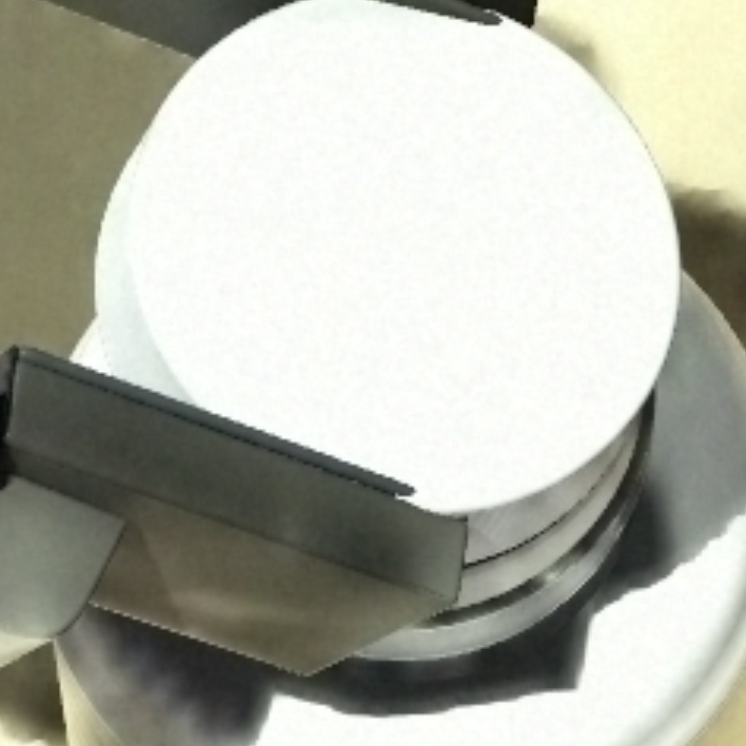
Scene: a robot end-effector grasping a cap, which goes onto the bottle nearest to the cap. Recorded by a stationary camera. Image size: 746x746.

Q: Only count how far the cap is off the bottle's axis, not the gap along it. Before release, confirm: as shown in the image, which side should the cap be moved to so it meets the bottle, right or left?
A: Right

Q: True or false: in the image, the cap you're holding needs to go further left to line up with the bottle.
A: False

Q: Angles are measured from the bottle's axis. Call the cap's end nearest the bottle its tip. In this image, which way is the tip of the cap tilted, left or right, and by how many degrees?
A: Left, 14 degrees

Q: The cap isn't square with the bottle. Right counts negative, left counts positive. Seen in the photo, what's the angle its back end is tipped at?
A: -14°

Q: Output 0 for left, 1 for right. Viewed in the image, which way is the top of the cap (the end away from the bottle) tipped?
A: 1

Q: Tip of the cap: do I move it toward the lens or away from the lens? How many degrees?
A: Toward the lens, 3°

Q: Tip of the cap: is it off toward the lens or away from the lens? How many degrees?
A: Away from the lens, 3°
